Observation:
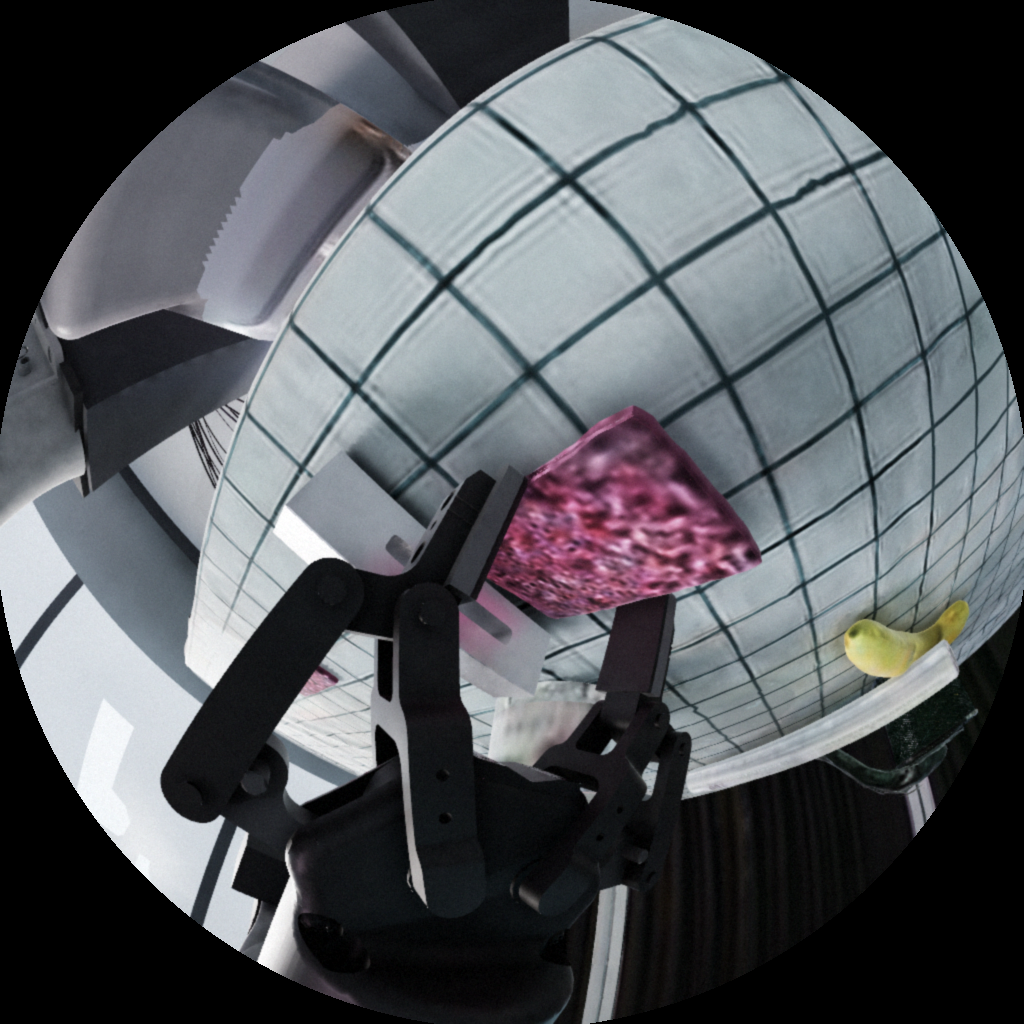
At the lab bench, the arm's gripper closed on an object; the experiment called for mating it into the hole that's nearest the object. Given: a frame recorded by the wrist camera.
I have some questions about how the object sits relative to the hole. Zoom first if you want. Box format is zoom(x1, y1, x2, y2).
zoom(310, 350, 800, 840)
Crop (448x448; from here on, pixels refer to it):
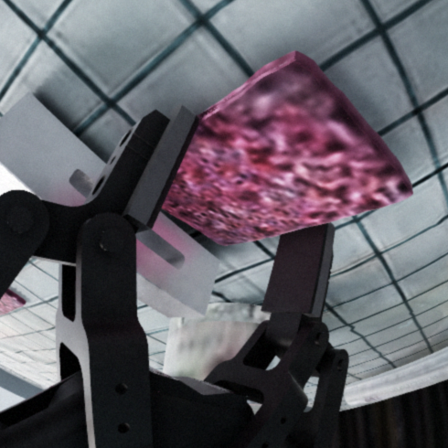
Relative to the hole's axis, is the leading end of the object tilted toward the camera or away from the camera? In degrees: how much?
away, 11 degrees
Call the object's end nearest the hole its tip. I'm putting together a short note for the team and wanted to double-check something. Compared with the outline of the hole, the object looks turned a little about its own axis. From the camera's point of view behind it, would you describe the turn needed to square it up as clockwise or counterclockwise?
Clockwise
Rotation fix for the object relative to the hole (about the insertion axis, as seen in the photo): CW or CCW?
CW
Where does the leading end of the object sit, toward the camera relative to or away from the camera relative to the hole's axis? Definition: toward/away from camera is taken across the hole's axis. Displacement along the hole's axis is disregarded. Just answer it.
away
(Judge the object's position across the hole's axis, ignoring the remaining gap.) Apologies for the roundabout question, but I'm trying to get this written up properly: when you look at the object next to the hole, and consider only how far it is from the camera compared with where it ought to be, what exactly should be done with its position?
Move it closer to the camera
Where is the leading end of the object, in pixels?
(175, 213)
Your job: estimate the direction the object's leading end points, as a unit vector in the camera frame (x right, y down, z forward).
[-0.55, 0.35, 0.76]
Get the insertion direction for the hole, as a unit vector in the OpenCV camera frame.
[-0.69, 0.37, 0.62]
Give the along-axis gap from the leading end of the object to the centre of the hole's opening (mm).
5 mm
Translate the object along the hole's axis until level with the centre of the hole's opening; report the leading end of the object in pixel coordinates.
(168, 215)
